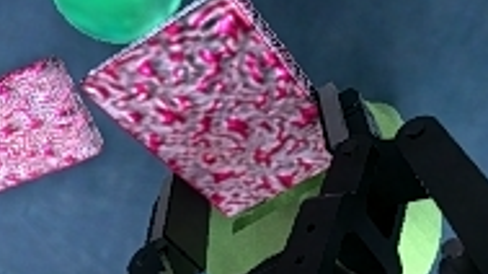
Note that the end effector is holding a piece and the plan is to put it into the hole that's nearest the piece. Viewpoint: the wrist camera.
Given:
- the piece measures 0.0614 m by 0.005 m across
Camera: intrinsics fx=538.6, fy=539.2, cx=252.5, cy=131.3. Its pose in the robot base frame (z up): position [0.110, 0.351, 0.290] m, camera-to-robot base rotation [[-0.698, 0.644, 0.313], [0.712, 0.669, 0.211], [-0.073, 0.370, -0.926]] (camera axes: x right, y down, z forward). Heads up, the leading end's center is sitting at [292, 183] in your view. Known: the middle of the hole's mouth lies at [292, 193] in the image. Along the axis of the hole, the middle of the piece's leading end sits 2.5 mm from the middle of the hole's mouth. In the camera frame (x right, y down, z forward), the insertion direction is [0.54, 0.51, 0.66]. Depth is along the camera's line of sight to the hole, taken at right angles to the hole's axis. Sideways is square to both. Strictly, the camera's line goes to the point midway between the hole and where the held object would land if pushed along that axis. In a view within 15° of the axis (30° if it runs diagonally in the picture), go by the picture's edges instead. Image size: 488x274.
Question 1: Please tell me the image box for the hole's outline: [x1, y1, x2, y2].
[232, 148, 356, 234]
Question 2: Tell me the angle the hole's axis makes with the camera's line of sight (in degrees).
41°
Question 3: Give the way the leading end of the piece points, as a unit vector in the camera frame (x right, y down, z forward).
[0.54, 0.57, 0.61]
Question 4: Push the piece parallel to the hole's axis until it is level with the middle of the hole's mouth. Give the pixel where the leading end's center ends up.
[295, 186]
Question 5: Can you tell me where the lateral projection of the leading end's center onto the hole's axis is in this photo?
[289, 190]
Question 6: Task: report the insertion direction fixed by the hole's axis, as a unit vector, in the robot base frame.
[0.16, 0.87, -0.47]
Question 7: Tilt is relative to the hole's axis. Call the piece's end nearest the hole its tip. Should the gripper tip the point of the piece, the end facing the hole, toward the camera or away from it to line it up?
Away from it
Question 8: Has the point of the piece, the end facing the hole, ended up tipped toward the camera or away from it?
Toward the camera
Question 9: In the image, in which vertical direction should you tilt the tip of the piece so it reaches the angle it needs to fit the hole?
Up
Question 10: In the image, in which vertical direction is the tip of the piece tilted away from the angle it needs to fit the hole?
Down
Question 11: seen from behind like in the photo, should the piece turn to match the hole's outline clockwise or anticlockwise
anticlockwise
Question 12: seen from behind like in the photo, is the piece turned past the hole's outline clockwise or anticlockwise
clockwise
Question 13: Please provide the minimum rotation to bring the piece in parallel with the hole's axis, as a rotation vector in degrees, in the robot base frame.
[-4, 1, 1]
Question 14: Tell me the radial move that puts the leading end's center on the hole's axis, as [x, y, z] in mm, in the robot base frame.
[2.1, 0.6, 1.9]
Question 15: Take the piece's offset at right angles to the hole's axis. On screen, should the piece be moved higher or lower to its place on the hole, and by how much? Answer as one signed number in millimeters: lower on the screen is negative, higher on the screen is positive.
-2.7 mm
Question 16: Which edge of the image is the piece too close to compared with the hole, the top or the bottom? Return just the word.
top
